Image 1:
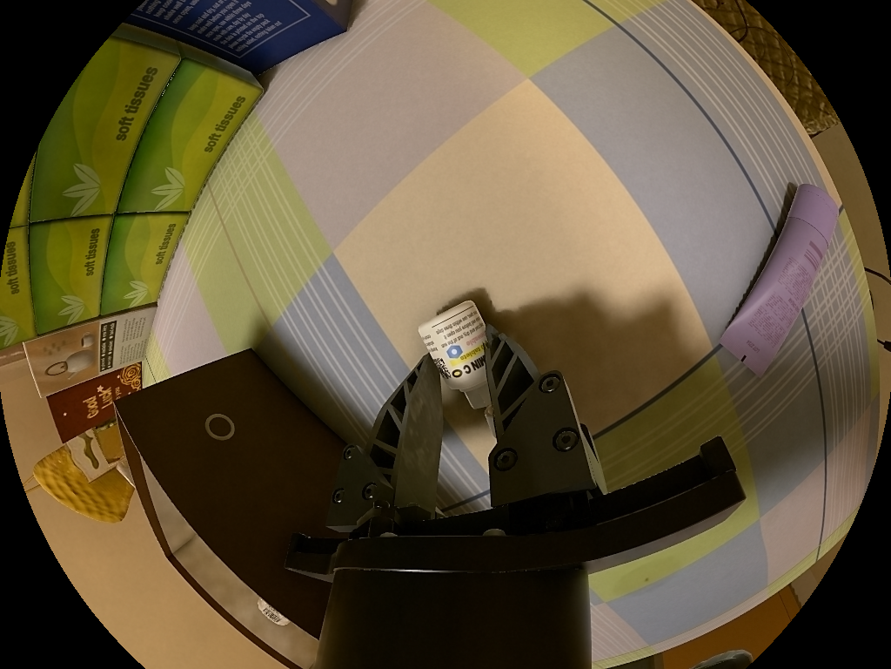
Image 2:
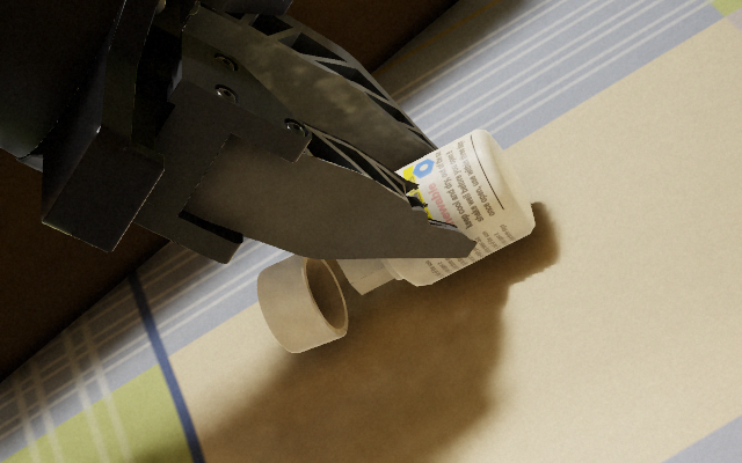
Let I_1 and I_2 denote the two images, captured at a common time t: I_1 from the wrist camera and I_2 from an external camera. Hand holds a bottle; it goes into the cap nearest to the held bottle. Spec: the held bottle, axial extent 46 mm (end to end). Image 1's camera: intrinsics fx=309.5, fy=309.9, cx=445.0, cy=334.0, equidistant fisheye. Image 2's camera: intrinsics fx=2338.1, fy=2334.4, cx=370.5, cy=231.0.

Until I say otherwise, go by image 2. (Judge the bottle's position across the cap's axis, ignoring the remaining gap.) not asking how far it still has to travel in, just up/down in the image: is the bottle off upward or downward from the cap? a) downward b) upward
b
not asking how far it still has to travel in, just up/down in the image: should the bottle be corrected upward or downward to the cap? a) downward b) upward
a
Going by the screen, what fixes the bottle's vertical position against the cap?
Bring it lower
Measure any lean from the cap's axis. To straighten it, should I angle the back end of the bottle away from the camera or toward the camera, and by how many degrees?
Toward the camera, 6 degrees
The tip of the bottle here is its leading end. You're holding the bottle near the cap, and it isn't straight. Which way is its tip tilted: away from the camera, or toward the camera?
toward
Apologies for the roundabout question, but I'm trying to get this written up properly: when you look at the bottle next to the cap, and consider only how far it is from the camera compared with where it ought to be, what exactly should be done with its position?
Move it closer to the camera
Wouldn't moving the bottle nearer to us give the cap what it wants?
Yes
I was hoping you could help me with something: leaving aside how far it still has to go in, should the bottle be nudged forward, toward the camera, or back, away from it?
forward
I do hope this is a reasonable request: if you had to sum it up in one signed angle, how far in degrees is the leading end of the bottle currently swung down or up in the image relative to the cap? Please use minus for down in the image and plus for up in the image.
-5°
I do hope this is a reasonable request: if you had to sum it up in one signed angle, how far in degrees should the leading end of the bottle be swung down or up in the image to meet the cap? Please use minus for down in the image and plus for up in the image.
+5°
